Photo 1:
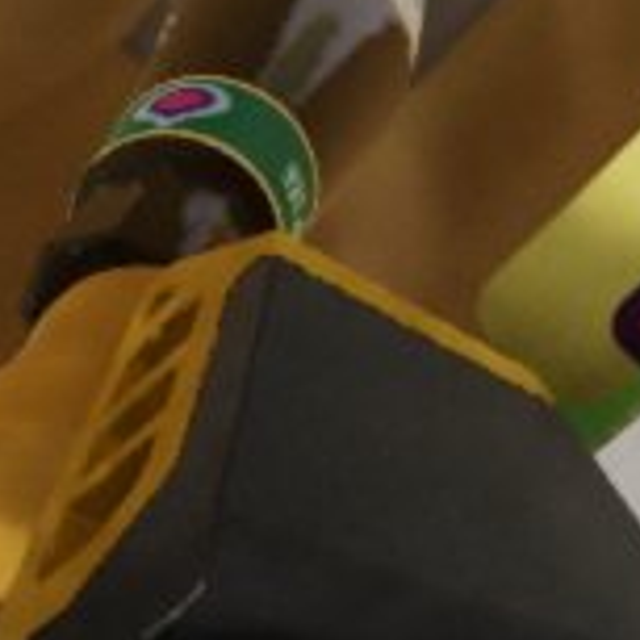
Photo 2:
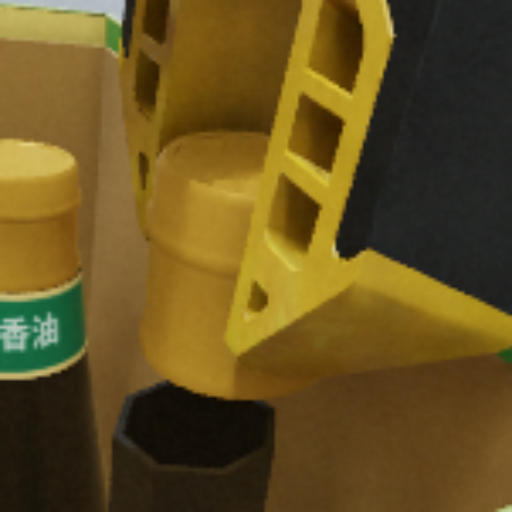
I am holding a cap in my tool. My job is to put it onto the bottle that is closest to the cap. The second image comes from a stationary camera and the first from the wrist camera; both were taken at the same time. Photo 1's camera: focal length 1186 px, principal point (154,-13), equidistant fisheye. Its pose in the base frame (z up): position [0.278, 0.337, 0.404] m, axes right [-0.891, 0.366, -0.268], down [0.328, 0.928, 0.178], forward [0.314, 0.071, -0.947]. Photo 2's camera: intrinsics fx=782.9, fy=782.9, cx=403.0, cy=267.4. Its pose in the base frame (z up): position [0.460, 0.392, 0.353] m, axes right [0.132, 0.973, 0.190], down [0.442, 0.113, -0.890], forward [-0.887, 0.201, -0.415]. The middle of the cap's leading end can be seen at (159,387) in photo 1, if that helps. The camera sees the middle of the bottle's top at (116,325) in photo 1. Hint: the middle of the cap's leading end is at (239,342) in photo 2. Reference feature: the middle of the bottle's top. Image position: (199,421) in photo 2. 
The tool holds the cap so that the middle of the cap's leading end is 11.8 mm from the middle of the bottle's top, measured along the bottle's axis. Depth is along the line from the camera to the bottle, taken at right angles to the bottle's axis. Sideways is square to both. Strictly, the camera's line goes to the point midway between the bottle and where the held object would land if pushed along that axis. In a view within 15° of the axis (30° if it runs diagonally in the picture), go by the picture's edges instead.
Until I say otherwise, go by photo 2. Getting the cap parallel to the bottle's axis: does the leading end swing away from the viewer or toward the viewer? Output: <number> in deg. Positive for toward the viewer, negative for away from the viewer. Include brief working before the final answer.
If it were straight, the cap would be seen about 58° from end-on
It's seen about 57° from end-on
Its back end leans 58 - 57 = 1° toward the viewer, so its leading end points away from the viewer
=> 1

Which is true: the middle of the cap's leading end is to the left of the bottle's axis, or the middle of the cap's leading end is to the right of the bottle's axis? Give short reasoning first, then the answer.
Leading end at (239,342), bottle at (199,421)
Gap along the axis ≈ 11.8 mm
Pushed straight on, it lands at (232,396)
Its miss has a component of 30.2 px to the right
Scale that way ≈ 5.74 px/mm
Offset = 30.2 / 5.74 = 5.3 mm
=> right

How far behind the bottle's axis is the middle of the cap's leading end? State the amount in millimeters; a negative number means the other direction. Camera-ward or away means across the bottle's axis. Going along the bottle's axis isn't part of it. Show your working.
Photo 2: leading end at (239,342), bottle at (199,421)
Photo 1: leading end at (159,387), bottle at (116,325)
Let g be the gap along the axis, d the offset away from photo 2's camera, and s the offset to the right in photo 2
s ≈ 5.3 mm
In photo 2 it looks 14.1 mm out along the axis: 0.79 g + 0.61 d - 0.01 s = 14.1
In photo 1 it looks 3.5 mm out along the axis: 0.53 g - 0.69 d + 0.5 s = 3.5
Solving: g = 11.8 mm, d = 7.9 mm
=> 7.9

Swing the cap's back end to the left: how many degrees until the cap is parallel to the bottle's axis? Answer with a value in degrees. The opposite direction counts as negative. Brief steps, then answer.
Leading end at (239,342)
30 mm back along its center line: (258,185)
If it were straight, that would be at (258,183)
The difference has a component of 0.5 px to the right
At about 6.32 px/mm, that's 0.5 / 6.32 = 0.1 mm
Its back end leans asin(0.1 / 30) = 0° that way
=> 0

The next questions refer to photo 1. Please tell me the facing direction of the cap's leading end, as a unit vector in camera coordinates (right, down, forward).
[0.28, -0.19, 0.94]

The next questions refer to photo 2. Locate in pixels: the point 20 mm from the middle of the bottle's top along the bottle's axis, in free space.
(209,321)

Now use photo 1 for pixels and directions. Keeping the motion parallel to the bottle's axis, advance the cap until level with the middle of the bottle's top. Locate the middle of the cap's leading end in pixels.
(182,345)
